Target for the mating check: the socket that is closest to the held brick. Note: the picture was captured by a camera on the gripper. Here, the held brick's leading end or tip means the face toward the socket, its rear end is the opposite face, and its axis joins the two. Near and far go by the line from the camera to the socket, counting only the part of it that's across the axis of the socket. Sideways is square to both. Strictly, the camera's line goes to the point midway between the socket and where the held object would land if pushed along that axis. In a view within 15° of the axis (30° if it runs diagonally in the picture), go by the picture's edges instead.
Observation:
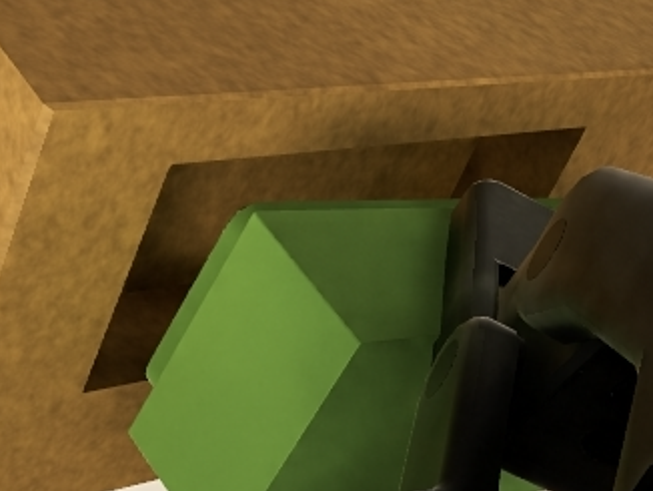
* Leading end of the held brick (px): [370, 281]
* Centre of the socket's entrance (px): [351, 251]
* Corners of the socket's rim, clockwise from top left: [170, 164], [587, 126], [483, 314], [81, 393]
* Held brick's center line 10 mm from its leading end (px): [418, 339]
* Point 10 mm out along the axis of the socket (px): [398, 306]
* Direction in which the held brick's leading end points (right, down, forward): [-0.56, -0.65, 0.51]
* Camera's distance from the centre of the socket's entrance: 19.5 cm
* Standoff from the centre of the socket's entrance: 3.6 mm
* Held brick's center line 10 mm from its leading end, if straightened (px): [418, 337]
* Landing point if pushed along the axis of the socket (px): [354, 262]
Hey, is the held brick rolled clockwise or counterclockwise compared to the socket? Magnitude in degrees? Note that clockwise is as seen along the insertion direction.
7° clockwise
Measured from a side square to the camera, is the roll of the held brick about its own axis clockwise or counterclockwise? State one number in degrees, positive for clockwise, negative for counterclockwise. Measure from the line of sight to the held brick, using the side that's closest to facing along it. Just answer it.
-34
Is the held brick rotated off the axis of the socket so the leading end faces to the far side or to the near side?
Near side
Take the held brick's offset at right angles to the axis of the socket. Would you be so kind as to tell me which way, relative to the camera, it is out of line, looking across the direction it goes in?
Away from the camera
